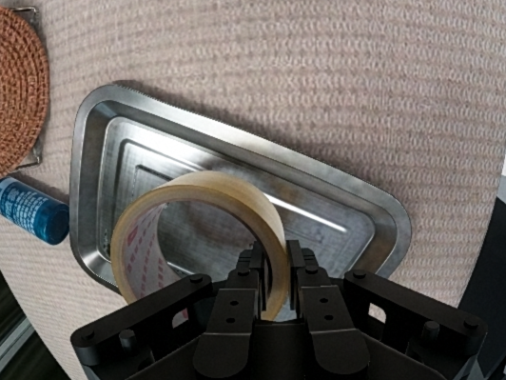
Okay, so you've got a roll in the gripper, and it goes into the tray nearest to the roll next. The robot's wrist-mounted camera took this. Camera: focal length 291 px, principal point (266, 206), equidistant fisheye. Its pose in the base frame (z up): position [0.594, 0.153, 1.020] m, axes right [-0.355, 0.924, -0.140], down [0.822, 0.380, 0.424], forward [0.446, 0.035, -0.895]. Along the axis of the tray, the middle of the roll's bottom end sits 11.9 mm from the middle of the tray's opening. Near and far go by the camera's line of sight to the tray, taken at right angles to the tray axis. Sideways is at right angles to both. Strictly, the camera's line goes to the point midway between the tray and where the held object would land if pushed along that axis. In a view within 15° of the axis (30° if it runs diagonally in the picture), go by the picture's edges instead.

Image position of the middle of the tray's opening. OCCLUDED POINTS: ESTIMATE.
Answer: (204, 252)

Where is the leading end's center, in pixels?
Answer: (212, 239)

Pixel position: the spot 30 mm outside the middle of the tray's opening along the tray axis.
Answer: (190, 277)

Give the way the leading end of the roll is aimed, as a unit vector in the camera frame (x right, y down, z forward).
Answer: [0.01, -0.24, 0.97]

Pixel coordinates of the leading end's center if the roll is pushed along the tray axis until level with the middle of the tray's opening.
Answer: (217, 230)

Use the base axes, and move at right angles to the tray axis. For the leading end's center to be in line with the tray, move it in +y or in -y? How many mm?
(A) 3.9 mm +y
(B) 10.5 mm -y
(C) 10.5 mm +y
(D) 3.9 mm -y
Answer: D

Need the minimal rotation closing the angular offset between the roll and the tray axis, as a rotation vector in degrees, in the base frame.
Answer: [3, 13, 0]

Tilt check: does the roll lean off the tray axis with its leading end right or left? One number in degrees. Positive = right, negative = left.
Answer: 0

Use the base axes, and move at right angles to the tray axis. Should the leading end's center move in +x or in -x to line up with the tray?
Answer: +x

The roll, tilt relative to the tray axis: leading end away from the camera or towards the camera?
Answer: away

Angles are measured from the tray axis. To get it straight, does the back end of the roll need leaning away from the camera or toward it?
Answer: Away from the camera

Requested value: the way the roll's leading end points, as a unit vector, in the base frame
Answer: [0.23, -0.04, -0.97]

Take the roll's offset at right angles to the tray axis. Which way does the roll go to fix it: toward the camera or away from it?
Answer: Away from the camera, 22.5 mm.

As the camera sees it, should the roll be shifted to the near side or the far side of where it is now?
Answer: the far side

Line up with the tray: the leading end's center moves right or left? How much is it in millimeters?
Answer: left, 0.4 mm
